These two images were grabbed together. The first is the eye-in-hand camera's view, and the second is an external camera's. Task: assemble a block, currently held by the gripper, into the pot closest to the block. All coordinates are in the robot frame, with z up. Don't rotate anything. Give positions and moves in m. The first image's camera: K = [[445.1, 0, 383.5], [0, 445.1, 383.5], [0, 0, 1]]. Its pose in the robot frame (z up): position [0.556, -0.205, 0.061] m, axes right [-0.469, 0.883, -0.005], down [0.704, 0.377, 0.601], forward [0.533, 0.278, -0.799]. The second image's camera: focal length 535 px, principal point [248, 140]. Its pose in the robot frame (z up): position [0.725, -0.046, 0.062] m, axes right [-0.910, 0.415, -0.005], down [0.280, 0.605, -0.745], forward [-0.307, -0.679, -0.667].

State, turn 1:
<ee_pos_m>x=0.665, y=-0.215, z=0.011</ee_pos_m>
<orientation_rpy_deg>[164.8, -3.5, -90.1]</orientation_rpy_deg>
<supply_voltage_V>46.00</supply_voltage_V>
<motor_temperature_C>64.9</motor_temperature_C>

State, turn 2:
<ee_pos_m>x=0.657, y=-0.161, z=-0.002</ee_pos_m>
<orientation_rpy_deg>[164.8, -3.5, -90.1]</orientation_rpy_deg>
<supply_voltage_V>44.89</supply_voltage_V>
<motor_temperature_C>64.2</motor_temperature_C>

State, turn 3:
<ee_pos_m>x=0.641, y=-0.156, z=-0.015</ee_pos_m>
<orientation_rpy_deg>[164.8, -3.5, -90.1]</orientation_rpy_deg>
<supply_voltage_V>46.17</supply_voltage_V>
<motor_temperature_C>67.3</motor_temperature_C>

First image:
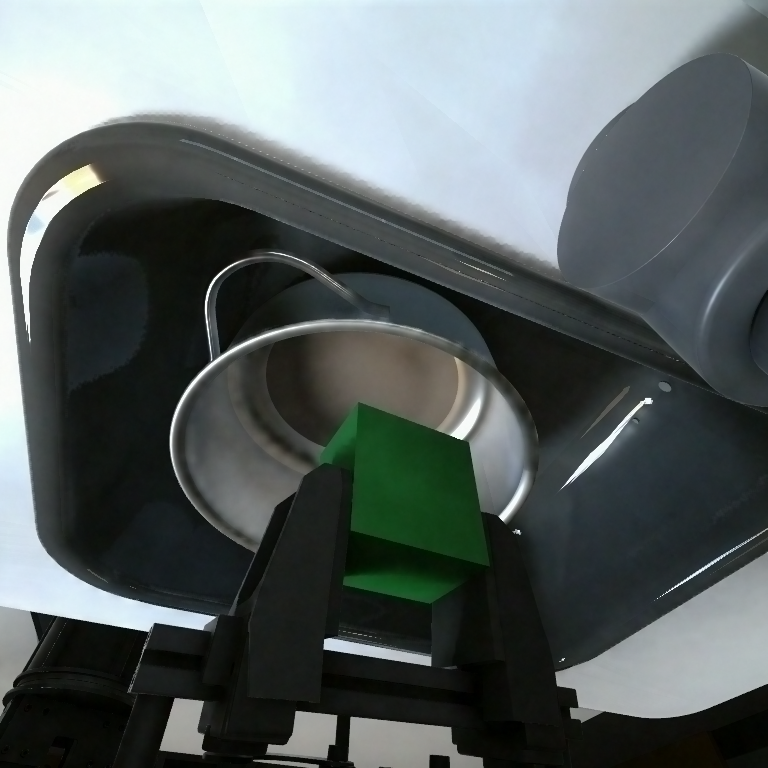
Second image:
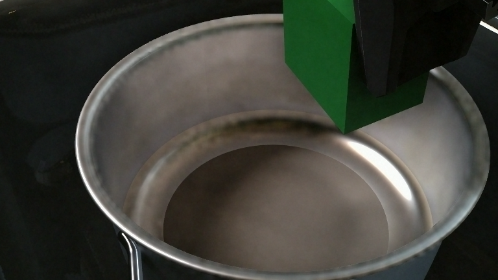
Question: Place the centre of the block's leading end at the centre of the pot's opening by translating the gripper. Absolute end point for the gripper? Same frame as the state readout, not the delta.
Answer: x=0.664, y=-0.158, z=-0.020
